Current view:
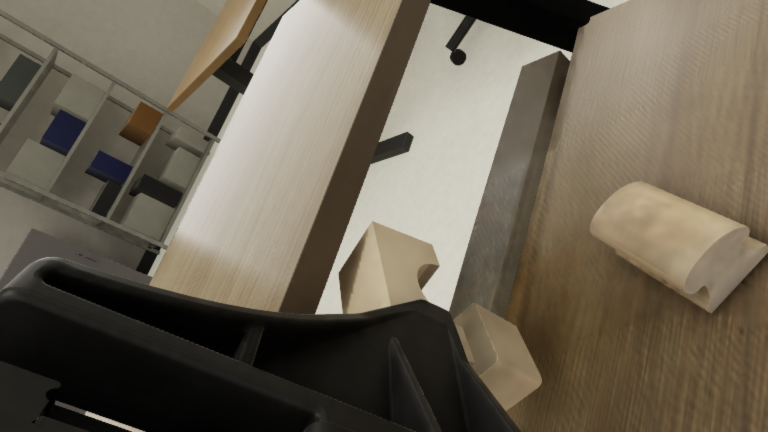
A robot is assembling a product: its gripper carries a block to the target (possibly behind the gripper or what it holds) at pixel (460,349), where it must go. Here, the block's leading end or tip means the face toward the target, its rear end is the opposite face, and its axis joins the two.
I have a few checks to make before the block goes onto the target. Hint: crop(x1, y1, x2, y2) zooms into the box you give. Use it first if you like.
crop(370, 172, 630, 432)
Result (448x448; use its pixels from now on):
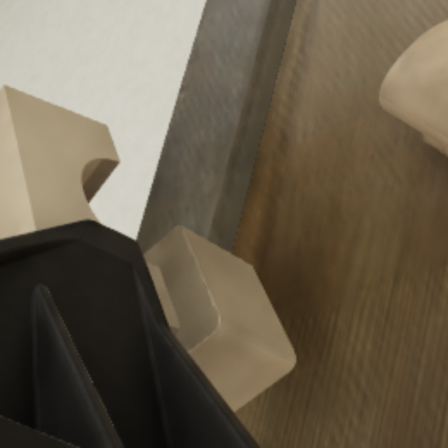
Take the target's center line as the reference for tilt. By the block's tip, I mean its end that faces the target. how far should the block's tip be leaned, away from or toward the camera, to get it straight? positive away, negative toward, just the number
+9°
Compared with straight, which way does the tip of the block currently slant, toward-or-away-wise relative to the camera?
Toward the camera
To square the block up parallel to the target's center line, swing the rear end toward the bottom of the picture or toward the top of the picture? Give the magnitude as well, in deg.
up, 8°
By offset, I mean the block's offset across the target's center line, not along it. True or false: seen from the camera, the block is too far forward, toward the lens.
True
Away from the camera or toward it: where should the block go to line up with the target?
Away from it
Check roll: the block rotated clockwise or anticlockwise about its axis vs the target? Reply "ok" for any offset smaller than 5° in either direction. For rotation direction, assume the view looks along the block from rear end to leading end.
ok
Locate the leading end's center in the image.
(103, 258)
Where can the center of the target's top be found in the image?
(156, 306)
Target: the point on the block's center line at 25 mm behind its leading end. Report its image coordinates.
(4, 226)
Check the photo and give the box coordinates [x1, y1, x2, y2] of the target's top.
[98, 221, 224, 397]
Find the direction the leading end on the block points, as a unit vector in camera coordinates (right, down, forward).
[0.86, 0.34, 0.38]
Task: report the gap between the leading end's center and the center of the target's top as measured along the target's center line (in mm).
23.2 mm
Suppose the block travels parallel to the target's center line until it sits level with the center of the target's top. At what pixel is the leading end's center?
(172, 293)
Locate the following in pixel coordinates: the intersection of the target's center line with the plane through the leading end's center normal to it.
(86, 272)
